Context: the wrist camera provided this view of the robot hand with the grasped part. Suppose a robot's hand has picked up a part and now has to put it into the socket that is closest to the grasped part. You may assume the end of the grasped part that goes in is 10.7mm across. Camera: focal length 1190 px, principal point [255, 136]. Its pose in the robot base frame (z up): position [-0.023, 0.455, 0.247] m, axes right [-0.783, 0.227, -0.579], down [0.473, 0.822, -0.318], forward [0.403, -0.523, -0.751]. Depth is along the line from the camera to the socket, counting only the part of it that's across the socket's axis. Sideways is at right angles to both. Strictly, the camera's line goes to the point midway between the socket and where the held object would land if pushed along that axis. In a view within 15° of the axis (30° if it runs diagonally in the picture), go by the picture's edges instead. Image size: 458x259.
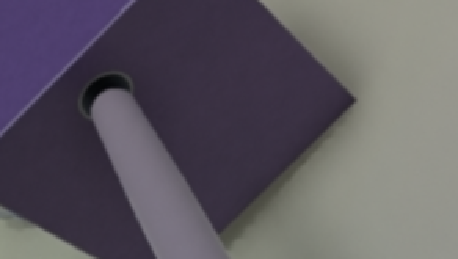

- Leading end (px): [110, 104]
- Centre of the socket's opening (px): [106, 96]
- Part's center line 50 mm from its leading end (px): [187, 247]
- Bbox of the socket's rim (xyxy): [81, 74, 130, 118]
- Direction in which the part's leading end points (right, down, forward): [-0.37, -0.55, 0.75]
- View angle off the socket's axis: 45 degrees
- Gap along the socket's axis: 7.6 mm
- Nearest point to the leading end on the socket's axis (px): [120, 116]
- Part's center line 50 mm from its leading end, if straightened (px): [223, 255]
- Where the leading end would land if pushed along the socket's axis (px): [96, 84]
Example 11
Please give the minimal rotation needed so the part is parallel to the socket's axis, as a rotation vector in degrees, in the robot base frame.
[-9, -4, 2]
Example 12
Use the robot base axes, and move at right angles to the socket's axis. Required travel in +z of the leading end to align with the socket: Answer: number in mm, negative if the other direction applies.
-4.6
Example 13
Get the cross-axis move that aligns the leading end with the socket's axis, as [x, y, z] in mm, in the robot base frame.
[1.4, 0.5, -4.6]
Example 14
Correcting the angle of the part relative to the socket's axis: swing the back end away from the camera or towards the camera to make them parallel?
Away
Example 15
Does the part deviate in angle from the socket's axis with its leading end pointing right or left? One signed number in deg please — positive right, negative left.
5
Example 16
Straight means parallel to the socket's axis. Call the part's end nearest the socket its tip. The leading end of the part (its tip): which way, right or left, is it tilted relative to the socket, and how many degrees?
Right, 5°
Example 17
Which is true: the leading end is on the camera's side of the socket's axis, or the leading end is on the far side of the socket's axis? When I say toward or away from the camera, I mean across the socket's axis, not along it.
Camera's side
